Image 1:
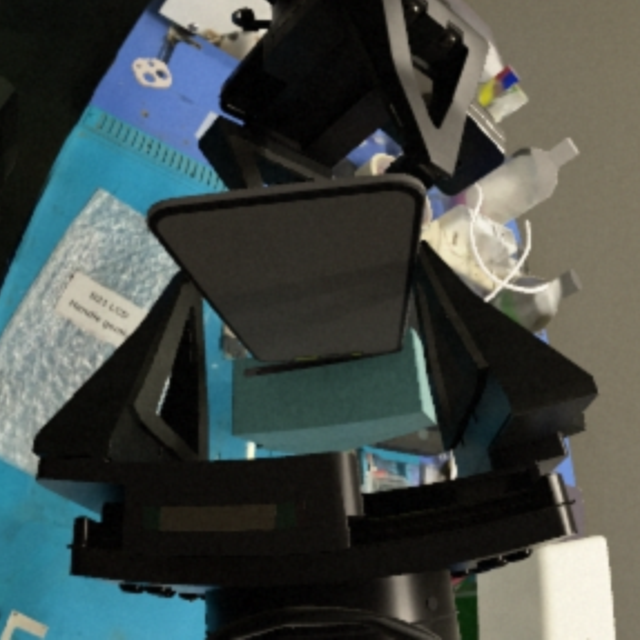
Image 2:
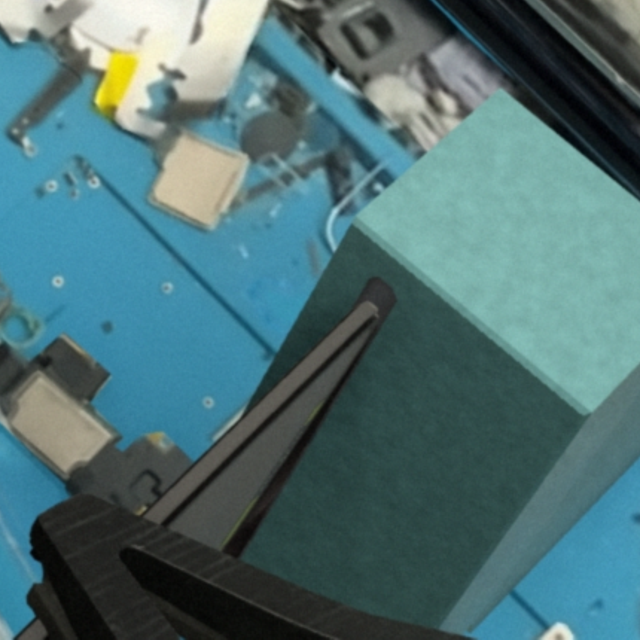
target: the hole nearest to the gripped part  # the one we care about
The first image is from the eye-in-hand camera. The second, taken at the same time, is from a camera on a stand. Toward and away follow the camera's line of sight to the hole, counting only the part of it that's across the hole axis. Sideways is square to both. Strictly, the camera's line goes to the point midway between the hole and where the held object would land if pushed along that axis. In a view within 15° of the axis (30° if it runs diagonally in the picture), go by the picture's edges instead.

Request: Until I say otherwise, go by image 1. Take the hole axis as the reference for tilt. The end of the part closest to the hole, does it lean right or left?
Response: It leans left.

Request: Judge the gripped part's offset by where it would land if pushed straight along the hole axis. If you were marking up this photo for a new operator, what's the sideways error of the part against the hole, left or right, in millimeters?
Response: Right, 8.1 mm

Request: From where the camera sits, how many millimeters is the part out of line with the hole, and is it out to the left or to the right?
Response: 8.1 mm, to the right

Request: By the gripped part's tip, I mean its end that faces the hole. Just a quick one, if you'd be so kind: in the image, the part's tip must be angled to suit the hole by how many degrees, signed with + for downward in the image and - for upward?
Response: +3°

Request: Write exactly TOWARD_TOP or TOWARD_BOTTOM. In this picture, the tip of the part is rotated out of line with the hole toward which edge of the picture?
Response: TOWARD_TOP
